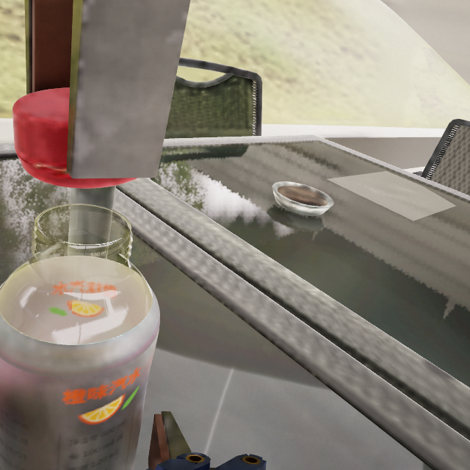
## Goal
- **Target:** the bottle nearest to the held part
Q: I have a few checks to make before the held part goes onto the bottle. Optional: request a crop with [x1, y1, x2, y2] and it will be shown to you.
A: [0, 90, 200, 290]
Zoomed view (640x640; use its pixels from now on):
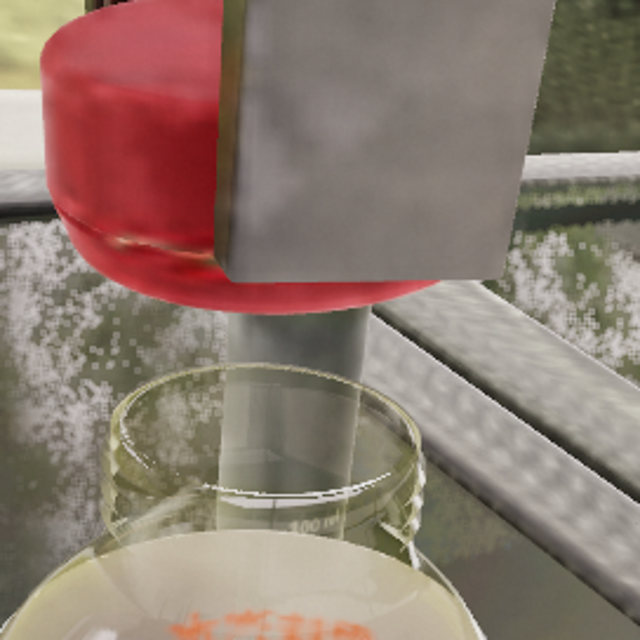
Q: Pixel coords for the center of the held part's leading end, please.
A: [292, 231]
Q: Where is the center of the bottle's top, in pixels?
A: [272, 425]
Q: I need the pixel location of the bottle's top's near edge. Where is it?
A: [266, 500]
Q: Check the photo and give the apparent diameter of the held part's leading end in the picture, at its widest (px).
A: 421
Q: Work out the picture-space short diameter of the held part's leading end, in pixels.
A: 160
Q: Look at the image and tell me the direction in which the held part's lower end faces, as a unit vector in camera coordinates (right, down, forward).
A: [-0.10, 0.84, 0.54]
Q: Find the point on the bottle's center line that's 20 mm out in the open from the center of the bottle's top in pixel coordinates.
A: [285, 240]
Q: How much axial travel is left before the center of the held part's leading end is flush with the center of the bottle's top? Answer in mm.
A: 21.5 mm
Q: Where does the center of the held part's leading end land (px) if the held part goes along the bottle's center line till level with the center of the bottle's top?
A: [278, 432]
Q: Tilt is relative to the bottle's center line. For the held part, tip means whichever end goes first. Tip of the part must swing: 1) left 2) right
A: 1
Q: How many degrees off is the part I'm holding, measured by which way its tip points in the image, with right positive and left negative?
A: 8°
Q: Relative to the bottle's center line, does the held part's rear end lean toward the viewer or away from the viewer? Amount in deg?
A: 4° toward
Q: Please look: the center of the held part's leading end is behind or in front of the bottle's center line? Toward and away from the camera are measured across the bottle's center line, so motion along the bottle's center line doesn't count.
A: in front
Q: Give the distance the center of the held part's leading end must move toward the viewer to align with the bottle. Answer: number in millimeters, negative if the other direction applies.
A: -1.5
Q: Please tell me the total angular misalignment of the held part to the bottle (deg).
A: 9
